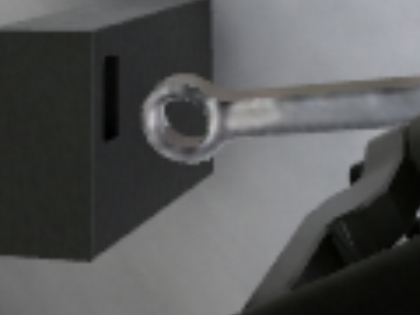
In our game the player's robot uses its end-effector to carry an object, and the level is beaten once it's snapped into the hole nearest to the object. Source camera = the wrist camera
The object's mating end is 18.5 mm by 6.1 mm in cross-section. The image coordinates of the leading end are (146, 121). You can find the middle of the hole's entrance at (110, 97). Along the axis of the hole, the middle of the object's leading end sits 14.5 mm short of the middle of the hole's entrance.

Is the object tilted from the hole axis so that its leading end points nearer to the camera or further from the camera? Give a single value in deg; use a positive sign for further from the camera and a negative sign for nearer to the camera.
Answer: 0
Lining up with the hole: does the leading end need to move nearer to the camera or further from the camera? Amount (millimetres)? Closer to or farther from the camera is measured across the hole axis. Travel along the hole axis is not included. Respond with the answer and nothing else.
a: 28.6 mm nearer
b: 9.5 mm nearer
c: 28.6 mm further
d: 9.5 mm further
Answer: d
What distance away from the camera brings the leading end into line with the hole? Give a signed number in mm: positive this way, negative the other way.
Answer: 9.5
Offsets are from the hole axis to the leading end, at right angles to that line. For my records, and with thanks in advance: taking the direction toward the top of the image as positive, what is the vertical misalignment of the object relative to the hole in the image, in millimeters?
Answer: -4.8 mm
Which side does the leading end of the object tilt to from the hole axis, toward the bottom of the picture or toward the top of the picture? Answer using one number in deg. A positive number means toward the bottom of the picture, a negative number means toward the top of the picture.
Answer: 5
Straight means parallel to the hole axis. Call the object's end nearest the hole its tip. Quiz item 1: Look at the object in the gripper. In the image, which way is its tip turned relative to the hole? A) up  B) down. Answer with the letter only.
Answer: B
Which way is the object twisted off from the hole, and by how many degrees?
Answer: Counterclockwise, 18°
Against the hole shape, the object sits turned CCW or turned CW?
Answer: CCW
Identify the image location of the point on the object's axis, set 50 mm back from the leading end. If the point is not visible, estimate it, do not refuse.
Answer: (368, 104)
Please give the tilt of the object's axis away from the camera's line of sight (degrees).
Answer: 63°
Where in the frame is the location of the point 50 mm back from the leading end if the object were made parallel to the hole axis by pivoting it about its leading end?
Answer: (368, 128)
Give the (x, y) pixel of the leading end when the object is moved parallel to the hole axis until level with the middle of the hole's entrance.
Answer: (86, 119)
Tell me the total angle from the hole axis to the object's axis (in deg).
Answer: 5°
